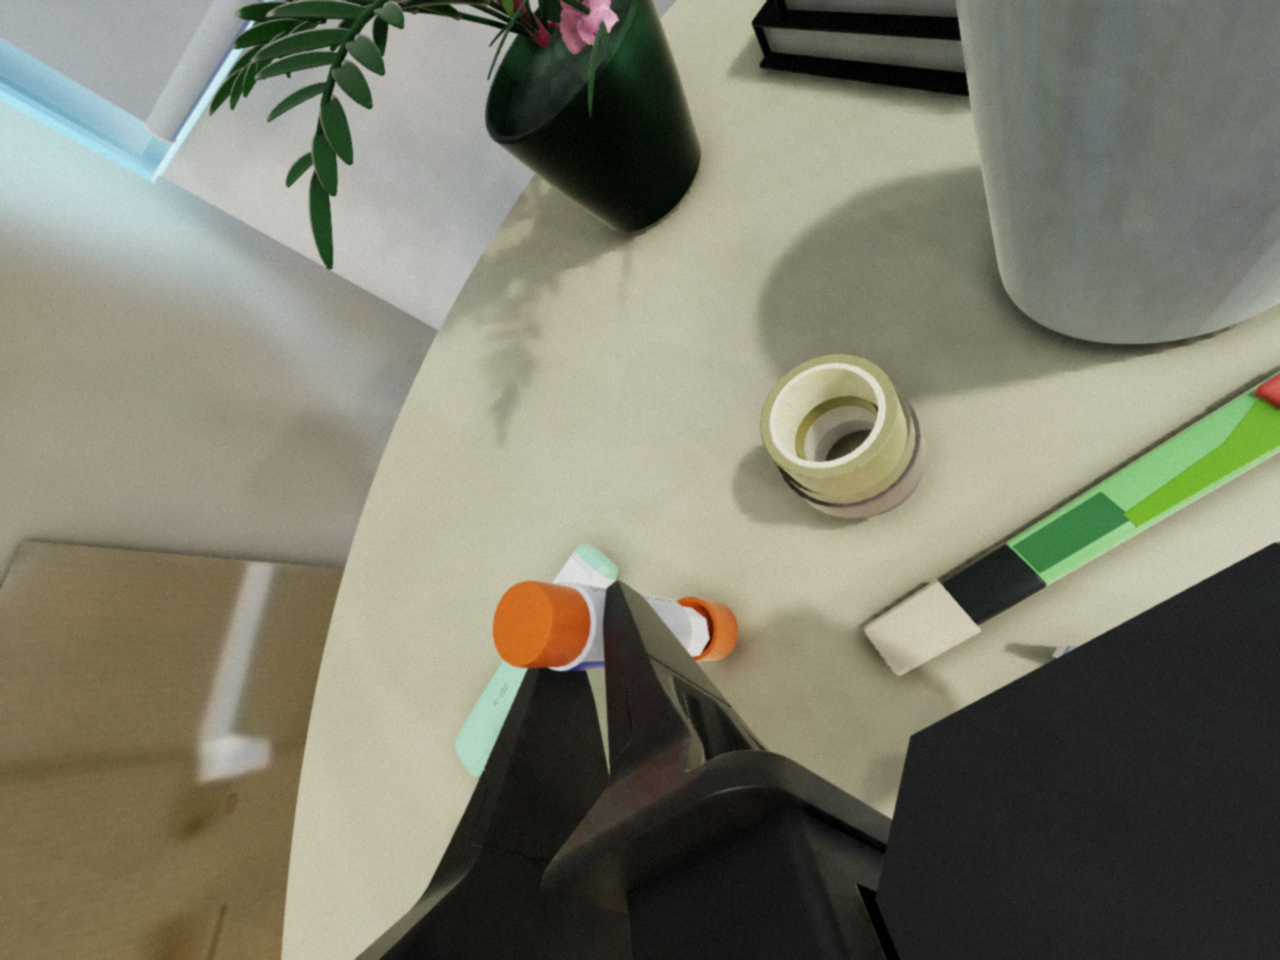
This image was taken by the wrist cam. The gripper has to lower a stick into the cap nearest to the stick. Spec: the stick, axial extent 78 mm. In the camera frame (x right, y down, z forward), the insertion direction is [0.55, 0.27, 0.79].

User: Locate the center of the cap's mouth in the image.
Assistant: (689, 628)
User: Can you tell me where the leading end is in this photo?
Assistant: (687, 632)
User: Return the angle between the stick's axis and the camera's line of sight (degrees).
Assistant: 27°
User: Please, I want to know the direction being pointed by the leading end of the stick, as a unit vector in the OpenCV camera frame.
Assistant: [0.54, 0.27, 0.80]
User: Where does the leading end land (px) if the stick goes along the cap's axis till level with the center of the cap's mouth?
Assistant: (690, 633)
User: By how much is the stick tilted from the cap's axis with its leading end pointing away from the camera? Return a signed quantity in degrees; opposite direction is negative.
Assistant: 1
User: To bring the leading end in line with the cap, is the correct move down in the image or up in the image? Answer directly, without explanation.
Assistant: Up
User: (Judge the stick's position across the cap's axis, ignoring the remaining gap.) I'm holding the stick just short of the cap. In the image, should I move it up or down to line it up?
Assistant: up
